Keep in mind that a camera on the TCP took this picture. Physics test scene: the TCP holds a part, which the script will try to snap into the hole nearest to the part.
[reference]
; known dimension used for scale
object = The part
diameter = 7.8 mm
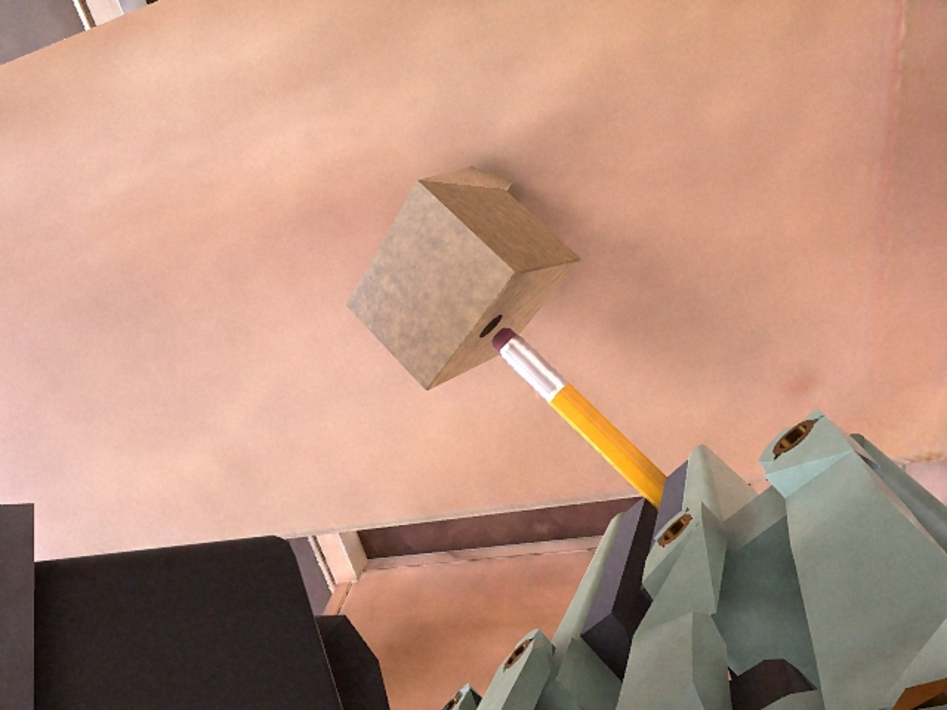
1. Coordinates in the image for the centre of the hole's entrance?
(491, 326)
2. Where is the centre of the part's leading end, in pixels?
(498, 334)
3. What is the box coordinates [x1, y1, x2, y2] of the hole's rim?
[479, 314, 502, 337]
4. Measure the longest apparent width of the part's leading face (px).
25
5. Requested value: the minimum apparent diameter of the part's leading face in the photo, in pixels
5
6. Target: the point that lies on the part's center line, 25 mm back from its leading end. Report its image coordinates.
(567, 401)
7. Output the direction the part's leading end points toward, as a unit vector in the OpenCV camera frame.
[-0.69, -0.69, 0.21]
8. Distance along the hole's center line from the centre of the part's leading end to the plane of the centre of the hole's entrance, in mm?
2.5 mm
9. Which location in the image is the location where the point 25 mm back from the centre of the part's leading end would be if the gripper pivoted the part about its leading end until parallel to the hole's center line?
(566, 401)
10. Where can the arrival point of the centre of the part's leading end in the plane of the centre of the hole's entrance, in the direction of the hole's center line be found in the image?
(491, 327)
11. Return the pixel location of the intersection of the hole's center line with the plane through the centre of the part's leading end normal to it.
(497, 333)
